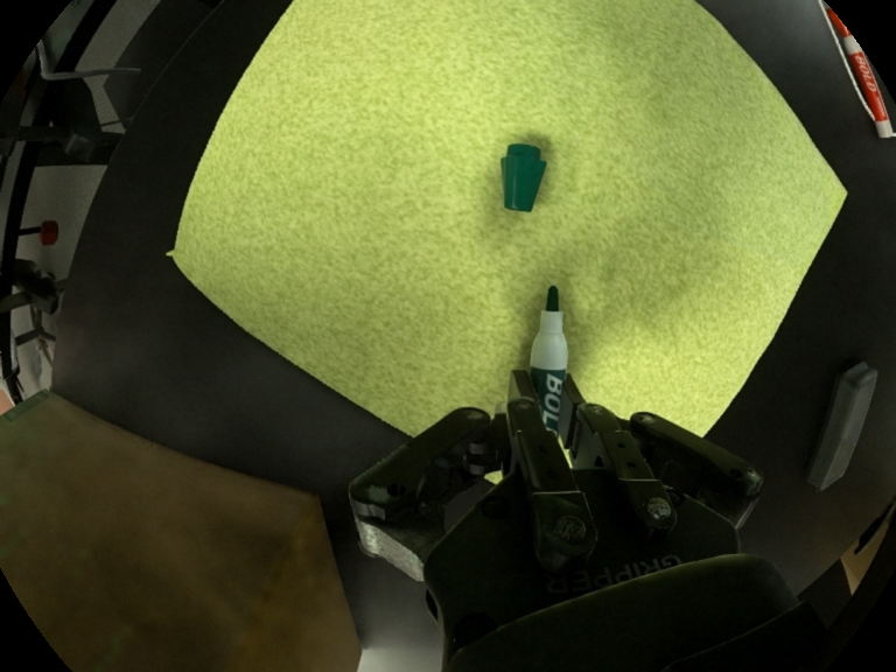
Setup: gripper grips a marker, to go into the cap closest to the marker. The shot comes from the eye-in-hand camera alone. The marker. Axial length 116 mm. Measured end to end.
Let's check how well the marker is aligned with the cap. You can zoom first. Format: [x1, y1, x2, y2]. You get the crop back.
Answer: [470, 170, 700, 400]
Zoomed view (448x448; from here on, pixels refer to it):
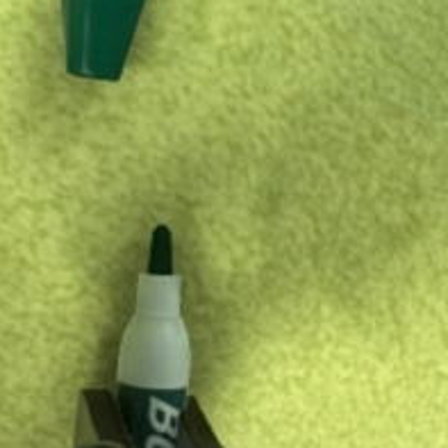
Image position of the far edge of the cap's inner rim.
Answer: (94, 78)
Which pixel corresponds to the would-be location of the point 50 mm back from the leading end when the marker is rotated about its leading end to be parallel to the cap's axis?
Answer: (125, 415)
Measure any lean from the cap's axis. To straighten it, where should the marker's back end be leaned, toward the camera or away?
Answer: It should be leaned away from the camera.
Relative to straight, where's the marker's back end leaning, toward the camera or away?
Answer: It's leaning toward the camera.
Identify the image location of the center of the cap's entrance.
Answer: (92, 77)
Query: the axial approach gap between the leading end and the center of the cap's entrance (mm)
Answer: 31.3 mm
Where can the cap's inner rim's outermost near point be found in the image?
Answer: (91, 76)
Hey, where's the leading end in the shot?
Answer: (162, 224)
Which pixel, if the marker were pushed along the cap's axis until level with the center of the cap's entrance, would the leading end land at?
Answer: (182, 92)
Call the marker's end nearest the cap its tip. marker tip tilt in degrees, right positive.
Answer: -7
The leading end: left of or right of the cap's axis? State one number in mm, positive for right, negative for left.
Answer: 20.5
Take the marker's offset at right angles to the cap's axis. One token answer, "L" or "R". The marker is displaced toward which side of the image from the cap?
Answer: R
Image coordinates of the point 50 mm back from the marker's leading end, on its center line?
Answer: (148, 431)
